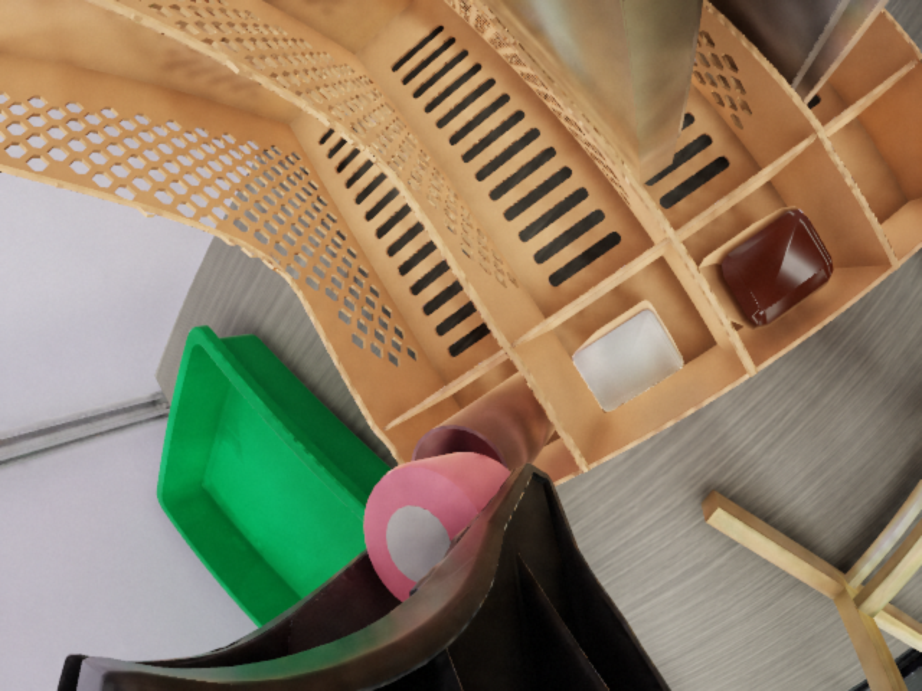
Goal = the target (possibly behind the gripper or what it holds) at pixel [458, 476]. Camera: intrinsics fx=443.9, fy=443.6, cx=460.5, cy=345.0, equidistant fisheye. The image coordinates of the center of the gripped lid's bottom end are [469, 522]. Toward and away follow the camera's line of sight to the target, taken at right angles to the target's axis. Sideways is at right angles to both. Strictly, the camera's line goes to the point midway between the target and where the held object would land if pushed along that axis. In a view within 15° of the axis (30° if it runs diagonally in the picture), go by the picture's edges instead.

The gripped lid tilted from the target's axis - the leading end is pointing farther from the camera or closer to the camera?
farther
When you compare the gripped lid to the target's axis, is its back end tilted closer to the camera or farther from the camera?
closer
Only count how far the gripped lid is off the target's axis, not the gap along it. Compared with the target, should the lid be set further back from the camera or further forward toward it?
Further back
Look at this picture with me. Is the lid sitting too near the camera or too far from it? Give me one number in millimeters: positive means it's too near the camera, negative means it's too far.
+11.9 mm
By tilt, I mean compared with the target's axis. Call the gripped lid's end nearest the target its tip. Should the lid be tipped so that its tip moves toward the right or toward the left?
Its tip should move toward the left.
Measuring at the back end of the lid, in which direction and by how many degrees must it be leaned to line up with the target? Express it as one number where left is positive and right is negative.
-15°
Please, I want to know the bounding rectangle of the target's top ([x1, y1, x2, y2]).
[410, 424, 510, 522]
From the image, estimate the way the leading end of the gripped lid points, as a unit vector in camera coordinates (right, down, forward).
[0.55, 0.08, 0.83]
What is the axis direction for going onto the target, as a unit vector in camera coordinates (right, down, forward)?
[0.40, -0.13, 0.91]
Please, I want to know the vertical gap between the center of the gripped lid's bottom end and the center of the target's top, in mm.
32.8 mm
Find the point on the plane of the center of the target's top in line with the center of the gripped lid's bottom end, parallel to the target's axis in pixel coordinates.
[503, 480]
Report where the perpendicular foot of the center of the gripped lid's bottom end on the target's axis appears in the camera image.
[417, 515]
